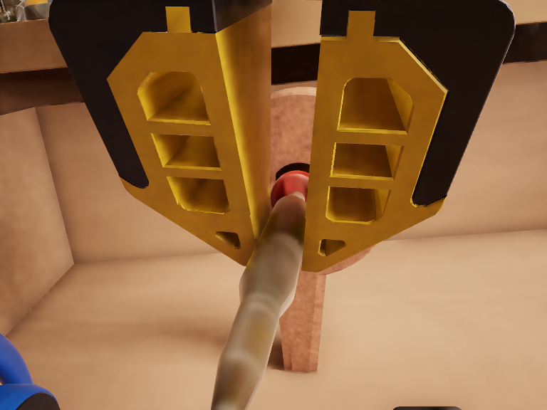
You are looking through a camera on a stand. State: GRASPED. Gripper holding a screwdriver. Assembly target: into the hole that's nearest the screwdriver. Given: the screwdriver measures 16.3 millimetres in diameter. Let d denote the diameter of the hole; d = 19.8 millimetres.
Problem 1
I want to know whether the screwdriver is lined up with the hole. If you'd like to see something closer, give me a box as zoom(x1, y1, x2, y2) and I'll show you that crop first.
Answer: zoom(220, 120, 380, 280)
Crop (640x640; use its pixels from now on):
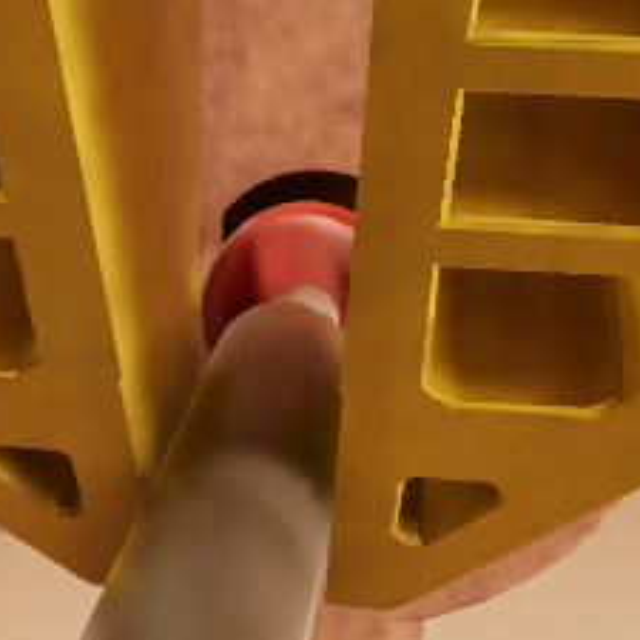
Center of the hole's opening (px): (316, 285)
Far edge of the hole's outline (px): (287, 393)
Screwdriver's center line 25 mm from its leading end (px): (279, 389)
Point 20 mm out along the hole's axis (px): (294, 369)
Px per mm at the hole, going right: 12.0
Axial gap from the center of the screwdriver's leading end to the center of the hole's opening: 4.5 mm
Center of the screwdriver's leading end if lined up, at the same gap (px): (312, 302)
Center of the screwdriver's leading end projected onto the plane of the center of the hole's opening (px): (313, 281)

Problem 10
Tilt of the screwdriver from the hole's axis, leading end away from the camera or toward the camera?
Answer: Away
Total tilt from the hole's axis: 3.8°
